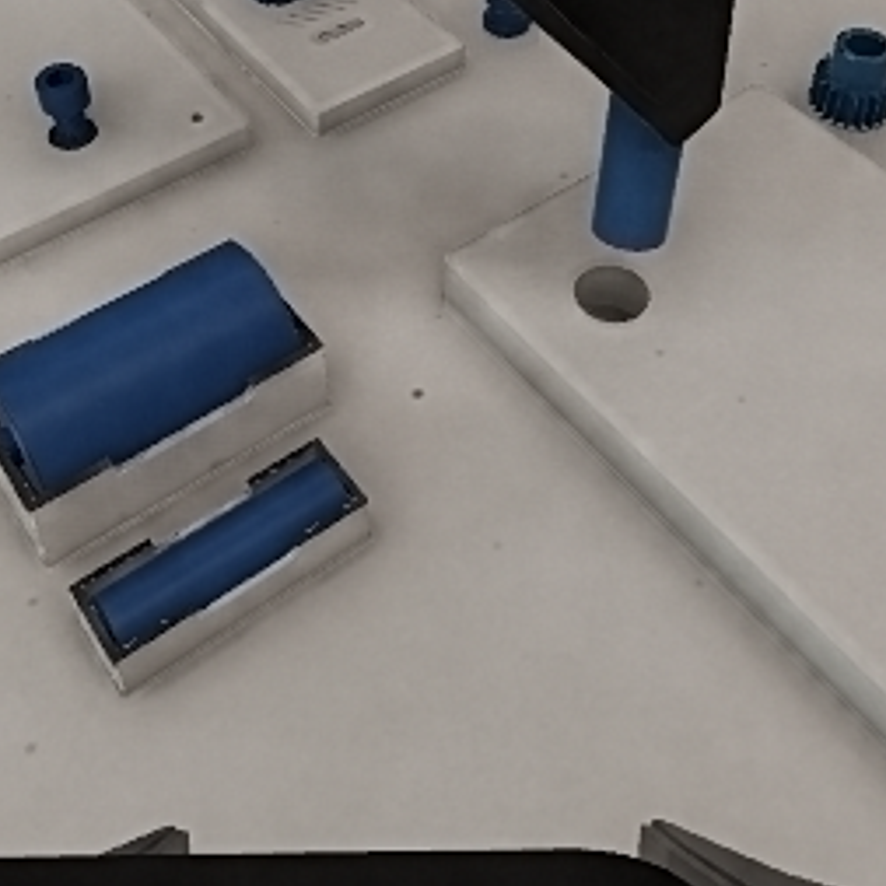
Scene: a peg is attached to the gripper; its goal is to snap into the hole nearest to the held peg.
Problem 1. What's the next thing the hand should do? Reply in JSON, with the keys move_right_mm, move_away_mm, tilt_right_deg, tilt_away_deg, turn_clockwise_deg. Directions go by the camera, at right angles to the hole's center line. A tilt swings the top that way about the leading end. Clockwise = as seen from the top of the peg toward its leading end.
{"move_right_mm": -1.9, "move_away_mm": 4.7, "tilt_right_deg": -1, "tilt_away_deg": -16, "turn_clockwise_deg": 0}
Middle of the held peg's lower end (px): [628, 233]
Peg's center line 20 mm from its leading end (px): [641, 147]
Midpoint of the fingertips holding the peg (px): [681, 105]
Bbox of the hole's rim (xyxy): [574, 265, 649, 321]
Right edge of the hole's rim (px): [649, 298]
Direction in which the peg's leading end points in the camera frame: [-0.07, 0.90, 0.42]
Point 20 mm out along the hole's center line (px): [619, 230]
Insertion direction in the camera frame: [0.00, 0.76, 0.65]
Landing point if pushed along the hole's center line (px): [618, 310]
